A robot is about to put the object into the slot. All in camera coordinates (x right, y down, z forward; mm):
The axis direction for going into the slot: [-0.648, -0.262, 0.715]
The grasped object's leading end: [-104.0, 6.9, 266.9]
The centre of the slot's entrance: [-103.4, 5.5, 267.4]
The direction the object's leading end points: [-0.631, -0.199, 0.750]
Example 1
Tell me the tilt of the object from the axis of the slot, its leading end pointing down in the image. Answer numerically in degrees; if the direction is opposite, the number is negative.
4
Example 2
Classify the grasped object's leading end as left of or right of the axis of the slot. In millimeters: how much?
Left, 1 mm
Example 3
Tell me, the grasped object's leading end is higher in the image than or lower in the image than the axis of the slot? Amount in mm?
Lower, 1 mm
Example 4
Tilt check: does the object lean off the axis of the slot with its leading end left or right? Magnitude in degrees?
Right, 1°
